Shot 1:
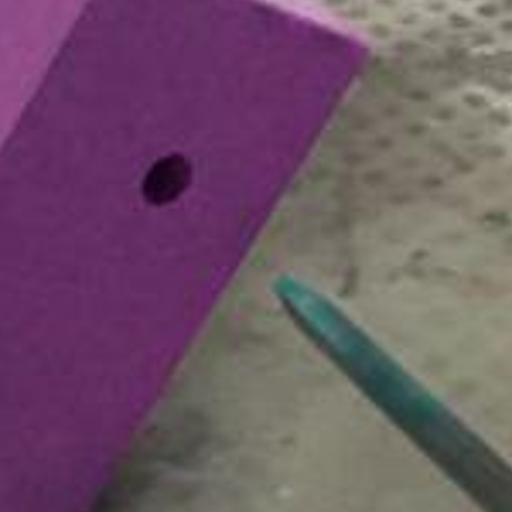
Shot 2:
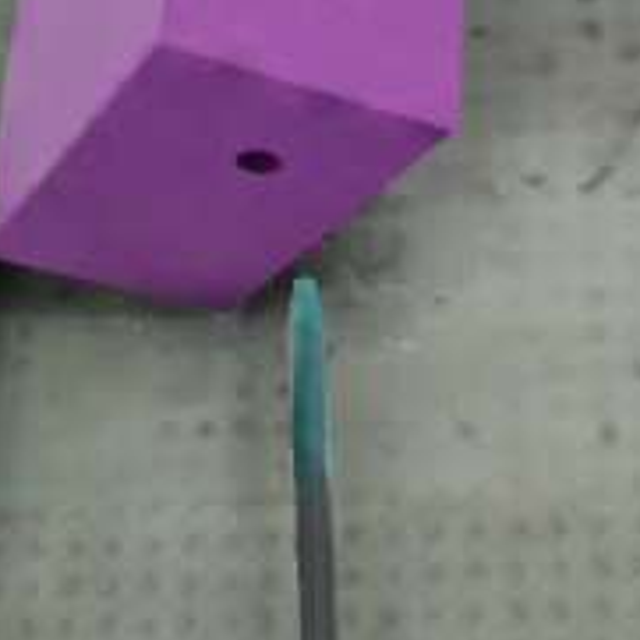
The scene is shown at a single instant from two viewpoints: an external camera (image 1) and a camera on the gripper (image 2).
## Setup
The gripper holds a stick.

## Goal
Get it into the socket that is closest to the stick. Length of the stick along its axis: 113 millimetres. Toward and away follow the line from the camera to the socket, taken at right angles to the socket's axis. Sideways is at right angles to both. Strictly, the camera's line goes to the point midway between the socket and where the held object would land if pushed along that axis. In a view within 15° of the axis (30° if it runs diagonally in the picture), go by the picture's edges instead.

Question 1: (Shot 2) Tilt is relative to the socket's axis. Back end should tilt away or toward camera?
toward

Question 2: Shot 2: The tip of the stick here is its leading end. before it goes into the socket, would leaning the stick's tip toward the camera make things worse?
yes

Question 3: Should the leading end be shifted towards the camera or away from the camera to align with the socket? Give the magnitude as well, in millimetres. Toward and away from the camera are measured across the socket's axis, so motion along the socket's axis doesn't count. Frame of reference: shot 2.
4.6 mm towards

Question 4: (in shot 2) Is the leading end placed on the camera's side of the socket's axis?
no

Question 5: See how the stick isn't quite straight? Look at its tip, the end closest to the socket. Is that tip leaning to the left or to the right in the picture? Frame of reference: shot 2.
Left

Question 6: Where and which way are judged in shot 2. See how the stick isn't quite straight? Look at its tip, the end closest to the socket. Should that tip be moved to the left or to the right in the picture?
Right
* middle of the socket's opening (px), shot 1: (167, 179)
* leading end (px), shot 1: (281, 284)
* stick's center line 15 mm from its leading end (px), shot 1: (400, 397)
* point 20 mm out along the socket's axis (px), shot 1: (304, 313)
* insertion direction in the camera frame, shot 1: [-0.63, -0.49, 0.60]
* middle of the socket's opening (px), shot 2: (258, 161)
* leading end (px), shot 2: (304, 280)
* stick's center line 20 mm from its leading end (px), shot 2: (311, 475)
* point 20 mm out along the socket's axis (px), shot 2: (241, 346)
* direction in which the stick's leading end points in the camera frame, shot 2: [-0.07, -0.95, 0.32]
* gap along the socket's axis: 10.6 mm
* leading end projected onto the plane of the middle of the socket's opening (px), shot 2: (311, 186)
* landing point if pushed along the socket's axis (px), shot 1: (212, 216)

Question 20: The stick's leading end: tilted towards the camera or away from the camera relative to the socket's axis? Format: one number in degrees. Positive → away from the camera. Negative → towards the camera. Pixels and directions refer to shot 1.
-8

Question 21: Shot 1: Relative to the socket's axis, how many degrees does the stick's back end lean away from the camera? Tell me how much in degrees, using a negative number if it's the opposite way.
8
